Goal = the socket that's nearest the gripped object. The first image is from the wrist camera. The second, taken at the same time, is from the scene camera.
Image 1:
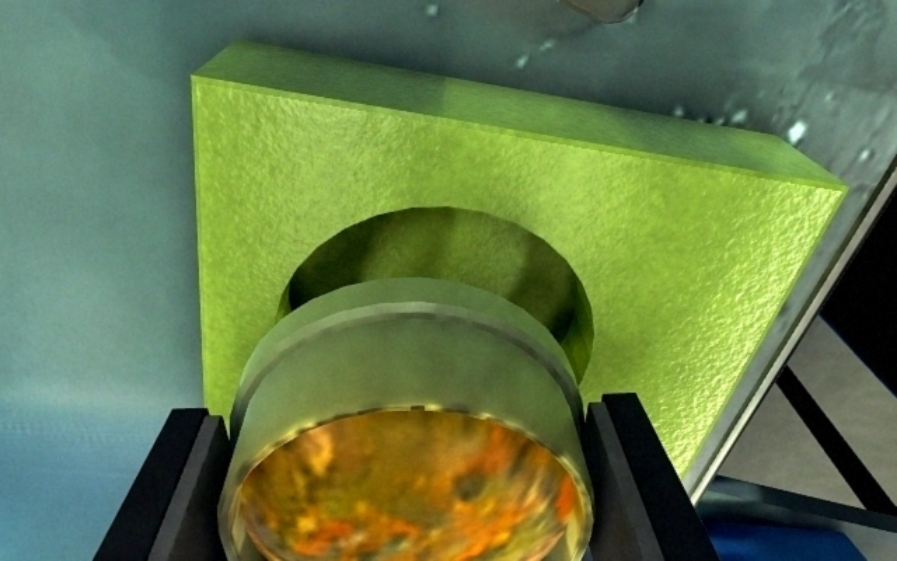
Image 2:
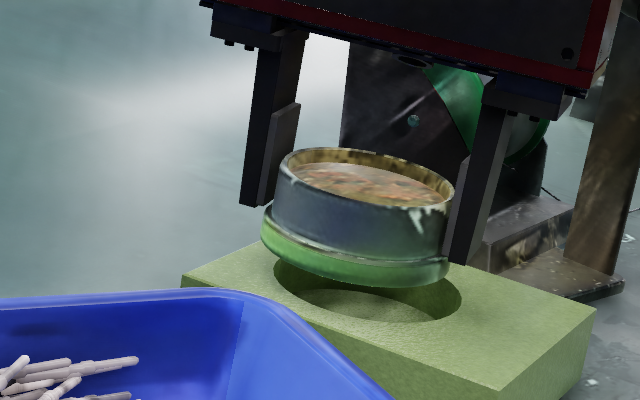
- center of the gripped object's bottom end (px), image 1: [410, 415]
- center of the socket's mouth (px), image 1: [435, 350]
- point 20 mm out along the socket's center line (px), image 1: [436, 411]
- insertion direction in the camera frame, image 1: [-0.03, -0.54, 0.84]
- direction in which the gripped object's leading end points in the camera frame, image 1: [-0.05, -0.53, 0.84]
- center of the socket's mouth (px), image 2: [367, 283]
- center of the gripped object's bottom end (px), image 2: [354, 251]
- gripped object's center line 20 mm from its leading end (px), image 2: [363, 203]
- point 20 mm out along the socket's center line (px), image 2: [376, 235]
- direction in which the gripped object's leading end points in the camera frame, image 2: [-0.17, 0.93, 0.31]
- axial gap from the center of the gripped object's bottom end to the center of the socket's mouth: 14 mm
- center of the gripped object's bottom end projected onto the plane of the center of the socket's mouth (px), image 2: [348, 284]
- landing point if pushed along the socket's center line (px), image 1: [411, 374]

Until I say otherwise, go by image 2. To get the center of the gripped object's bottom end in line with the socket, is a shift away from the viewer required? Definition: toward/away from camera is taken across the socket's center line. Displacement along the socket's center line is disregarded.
yes

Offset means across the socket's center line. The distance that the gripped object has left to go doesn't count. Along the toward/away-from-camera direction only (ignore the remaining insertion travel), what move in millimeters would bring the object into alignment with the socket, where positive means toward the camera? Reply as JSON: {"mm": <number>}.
{"mm": -5}

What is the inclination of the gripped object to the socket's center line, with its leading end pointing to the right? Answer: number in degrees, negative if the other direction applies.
-1

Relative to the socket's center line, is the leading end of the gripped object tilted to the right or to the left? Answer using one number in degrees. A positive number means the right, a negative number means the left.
-1
